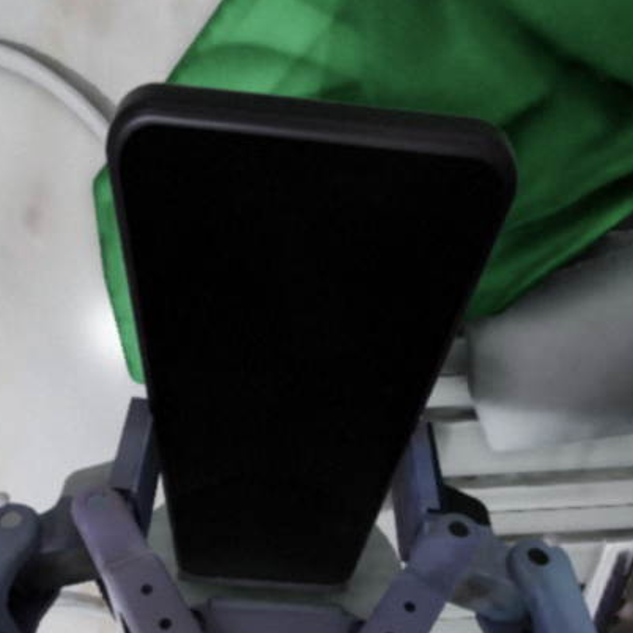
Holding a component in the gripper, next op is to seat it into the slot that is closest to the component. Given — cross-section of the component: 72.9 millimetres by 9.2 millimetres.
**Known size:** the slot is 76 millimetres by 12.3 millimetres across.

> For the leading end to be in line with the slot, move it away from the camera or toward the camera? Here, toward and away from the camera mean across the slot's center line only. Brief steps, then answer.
Leading end at x=263, y=573, slot at x=263, y=575
Gap along the axis ≈ 7.6 mm
Pushed straight in, it lands at x=262, y=584
Its miss has a component of 8.4 px toward the camera
Scale that way ≈ 1.83 px/mm
Offset = 8.4 / 1.83 = 4.6 mm
Answer: away

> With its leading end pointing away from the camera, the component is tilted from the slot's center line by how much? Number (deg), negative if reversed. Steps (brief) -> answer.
If it were straight, the component would be seen about 37° from end-on
It's seen about 27° from end-on
Its rear end leans 37 - 27 = 10° toward the camera, so its leading end points away from the camera
Answer: 10

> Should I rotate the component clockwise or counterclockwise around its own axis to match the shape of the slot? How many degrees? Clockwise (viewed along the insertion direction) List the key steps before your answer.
Across its leading end, its midline runs from x=189, y=568 to x=337, y=578
Matched to the slot, that would run from x=189, y=568 to x=337, y=579
So it's rolled about 1° counterclockwise
Answer: 1 degree clockwise

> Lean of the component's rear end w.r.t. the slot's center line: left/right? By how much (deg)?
1 degree right
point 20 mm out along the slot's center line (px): x=266, y=547
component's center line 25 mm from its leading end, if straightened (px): x=267, y=536
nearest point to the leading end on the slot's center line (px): x=264, y=565
